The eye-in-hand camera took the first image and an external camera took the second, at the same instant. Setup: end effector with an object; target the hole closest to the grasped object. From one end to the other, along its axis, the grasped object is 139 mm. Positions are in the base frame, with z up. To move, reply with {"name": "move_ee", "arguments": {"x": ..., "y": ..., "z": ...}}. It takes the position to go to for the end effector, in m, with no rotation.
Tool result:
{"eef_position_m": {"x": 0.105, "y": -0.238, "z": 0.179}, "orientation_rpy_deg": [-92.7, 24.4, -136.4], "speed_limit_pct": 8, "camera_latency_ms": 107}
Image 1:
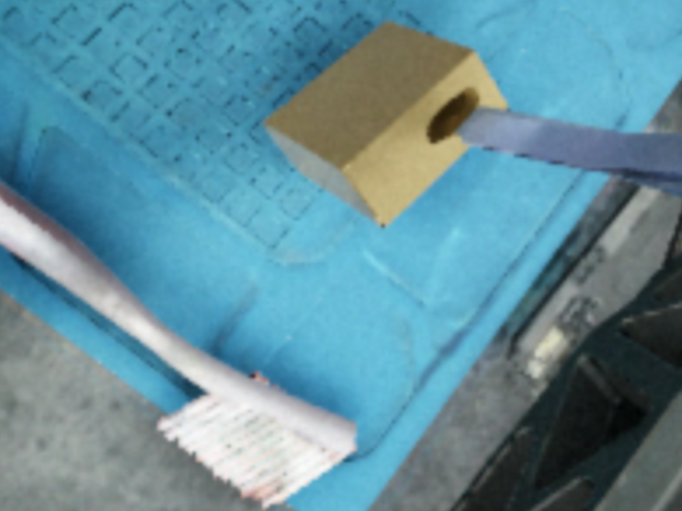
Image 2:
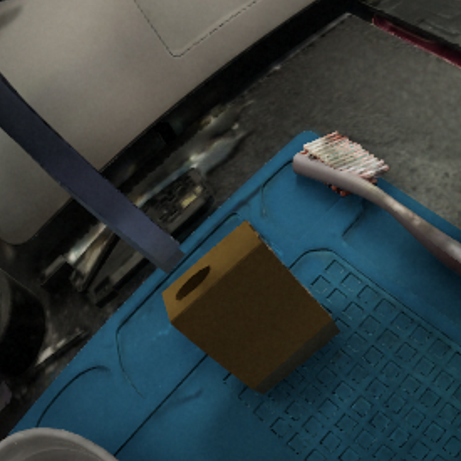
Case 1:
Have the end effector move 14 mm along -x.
{"name": "move_ee", "arguments": {"x": 0.091, "y": -0.238, "z": 0.179}}

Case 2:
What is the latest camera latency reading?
107 ms
